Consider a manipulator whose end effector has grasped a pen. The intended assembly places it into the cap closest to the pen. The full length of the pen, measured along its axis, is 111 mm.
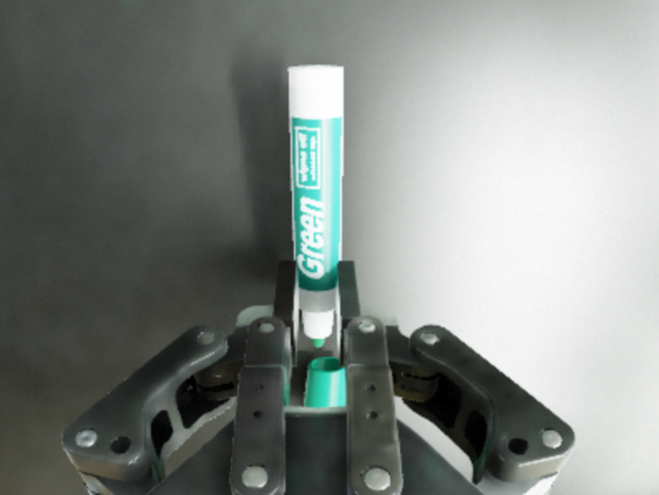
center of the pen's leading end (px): (318, 345)
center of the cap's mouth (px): (327, 364)
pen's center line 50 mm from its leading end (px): (317, 234)
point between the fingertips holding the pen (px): (317, 281)
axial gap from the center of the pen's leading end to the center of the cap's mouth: 0.010 m
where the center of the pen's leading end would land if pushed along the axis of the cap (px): (318, 367)

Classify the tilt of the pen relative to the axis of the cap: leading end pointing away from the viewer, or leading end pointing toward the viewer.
away

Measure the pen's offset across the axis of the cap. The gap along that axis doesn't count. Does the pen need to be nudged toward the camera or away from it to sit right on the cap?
Away from it

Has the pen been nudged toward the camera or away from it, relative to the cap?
Toward it
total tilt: 11.8°
